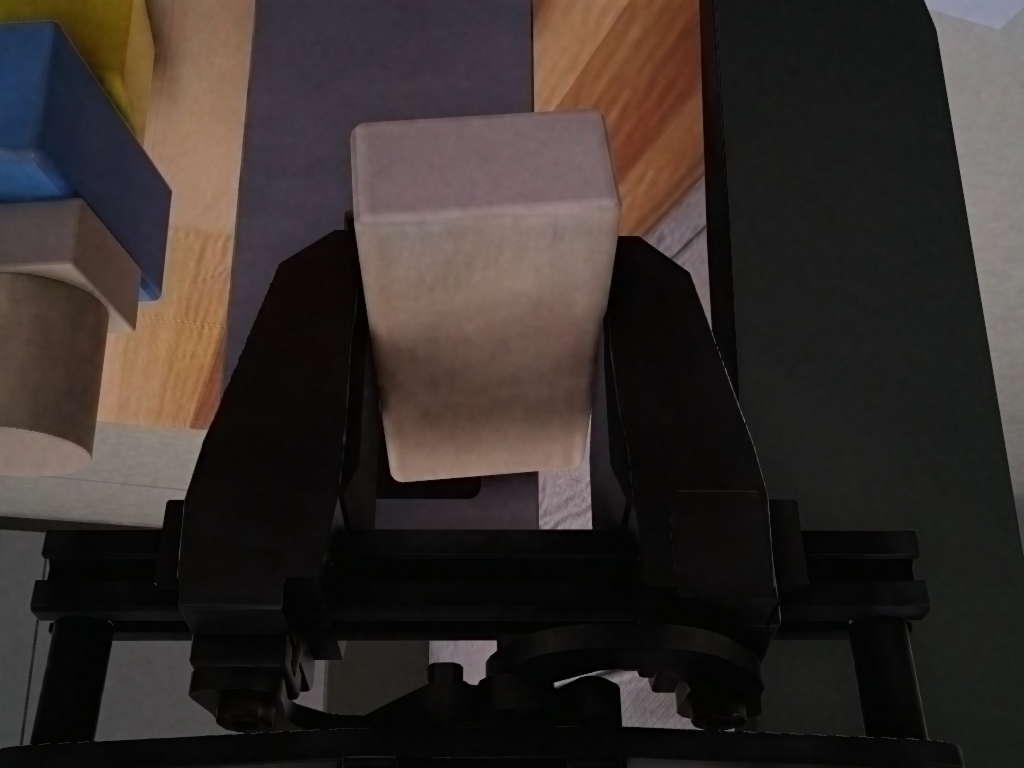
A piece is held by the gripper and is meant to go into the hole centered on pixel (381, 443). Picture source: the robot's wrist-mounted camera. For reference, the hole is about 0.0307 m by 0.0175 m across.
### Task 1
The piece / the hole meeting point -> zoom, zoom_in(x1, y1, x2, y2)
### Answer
zoom_in(170, 70, 790, 690)
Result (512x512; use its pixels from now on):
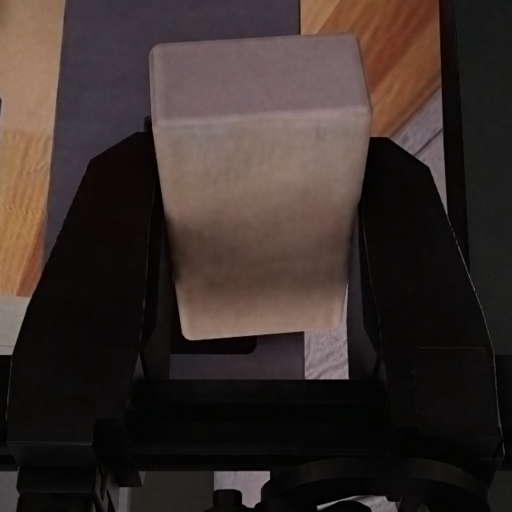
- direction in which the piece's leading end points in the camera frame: [-0.02, 0.52, 0.85]
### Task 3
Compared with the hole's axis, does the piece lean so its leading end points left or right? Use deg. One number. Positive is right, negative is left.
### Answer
-1
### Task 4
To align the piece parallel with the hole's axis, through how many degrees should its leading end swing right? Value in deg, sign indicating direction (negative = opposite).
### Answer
1
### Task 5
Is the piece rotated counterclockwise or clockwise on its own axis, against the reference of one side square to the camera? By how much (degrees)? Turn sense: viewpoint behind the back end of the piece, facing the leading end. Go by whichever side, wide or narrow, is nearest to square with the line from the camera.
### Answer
counterclockwise, 5 degrees
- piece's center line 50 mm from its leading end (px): (259, 129)
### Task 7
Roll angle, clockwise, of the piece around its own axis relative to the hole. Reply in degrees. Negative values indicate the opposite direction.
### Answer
-5
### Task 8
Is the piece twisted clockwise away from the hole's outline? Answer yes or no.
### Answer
No
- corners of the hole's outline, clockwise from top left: (95, 264), (257, 265), (256, 354), (88, 353)
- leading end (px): (259, 300)
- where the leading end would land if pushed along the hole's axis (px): (259, 304)
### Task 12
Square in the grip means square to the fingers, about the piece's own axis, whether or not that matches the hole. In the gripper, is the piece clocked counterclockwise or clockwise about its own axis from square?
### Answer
counterclockwise
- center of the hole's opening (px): (174, 308)
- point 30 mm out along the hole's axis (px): (159, 248)
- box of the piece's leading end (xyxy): [178, 258, 342, 344]
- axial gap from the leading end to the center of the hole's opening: 2 mm
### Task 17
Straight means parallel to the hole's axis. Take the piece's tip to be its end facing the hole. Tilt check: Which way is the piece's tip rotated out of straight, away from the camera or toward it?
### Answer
The tip is rotated 10° toward the camera.
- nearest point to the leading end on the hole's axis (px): (173, 304)
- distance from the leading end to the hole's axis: 16 mm
